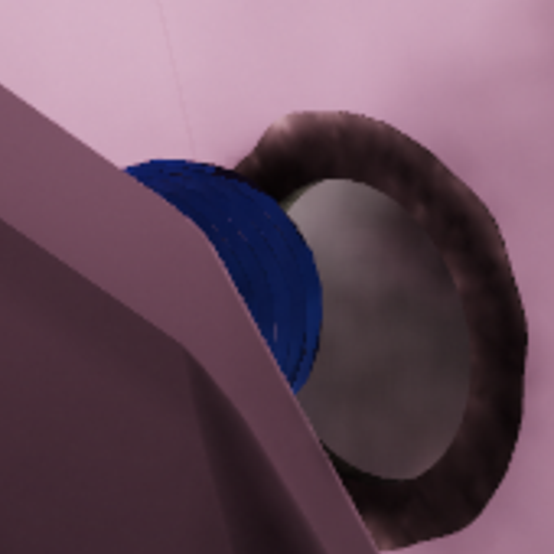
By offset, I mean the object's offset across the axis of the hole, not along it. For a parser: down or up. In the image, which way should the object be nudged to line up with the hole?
down
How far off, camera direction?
2.2 mm too far from the camera.
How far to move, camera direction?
2.2 mm toward the camera.
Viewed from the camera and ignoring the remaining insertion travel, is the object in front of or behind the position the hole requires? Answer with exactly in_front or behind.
behind
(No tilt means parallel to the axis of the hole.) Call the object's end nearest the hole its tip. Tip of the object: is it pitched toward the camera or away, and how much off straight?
Away, 27°
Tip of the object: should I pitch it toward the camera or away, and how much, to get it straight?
Toward, 27°
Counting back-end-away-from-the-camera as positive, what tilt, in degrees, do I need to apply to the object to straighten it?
27 degrees
